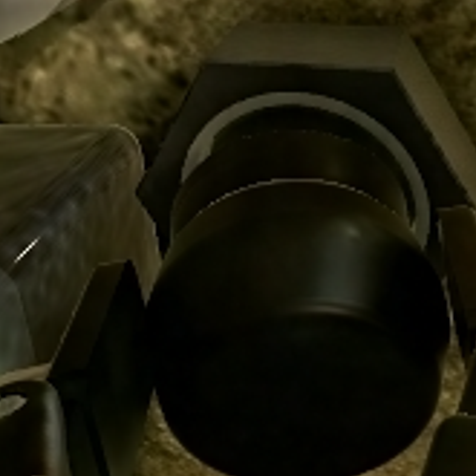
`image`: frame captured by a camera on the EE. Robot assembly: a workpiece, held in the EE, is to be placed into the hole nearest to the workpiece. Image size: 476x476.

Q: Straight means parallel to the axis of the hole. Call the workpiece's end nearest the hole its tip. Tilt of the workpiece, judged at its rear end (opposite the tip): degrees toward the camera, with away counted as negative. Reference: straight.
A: -4°
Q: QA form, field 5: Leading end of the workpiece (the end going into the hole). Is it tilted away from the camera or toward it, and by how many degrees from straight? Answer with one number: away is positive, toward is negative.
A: -4°
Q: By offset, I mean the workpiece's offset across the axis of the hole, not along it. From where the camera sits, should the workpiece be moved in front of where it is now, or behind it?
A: behind
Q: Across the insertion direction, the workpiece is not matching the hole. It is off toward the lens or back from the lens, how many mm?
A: Toward the lens, 3 mm.
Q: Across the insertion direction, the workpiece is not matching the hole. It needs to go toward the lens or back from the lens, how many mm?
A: Back from the lens, 3 mm.
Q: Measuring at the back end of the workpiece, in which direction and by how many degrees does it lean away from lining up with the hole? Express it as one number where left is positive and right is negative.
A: -18°
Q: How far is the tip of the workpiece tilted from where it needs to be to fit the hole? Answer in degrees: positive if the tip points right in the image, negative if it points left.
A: -18°
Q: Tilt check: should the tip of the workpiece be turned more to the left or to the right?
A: right
